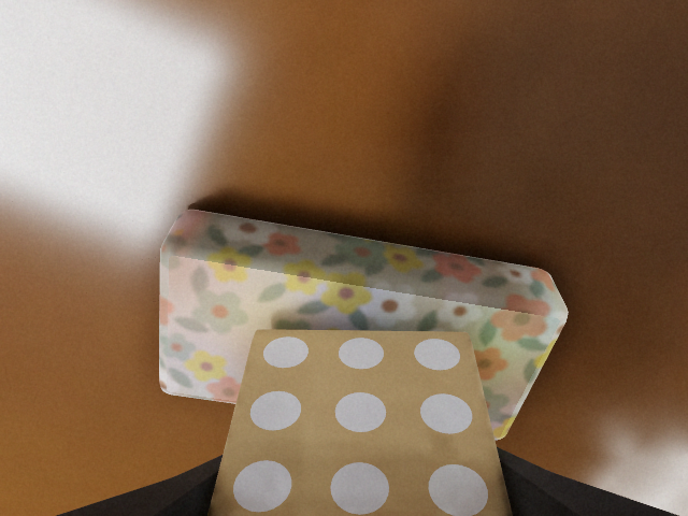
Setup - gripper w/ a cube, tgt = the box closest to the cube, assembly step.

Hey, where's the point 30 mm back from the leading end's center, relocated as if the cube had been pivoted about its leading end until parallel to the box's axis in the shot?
[361, 500]

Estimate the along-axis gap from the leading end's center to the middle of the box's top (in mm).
4.7 mm

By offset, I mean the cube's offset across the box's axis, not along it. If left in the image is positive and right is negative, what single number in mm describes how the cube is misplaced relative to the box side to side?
-2.2 mm

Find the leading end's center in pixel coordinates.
[360, 402]

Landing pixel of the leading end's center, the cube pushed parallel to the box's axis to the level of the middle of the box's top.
[360, 390]

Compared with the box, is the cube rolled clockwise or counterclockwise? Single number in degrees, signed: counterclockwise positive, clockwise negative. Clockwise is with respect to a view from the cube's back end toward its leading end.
11

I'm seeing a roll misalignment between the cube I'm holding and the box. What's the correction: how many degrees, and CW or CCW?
11° CW

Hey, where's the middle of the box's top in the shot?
[352, 357]

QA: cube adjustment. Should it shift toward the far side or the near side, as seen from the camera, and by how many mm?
Near side, 12.7 mm

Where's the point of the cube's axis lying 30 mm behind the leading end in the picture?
[359, 500]

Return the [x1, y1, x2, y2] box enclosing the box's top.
[157, 244, 574, 444]

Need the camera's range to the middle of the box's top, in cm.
15.5 cm

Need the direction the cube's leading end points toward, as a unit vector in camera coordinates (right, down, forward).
[0.03, -0.55, 0.84]

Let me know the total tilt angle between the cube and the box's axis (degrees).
1°
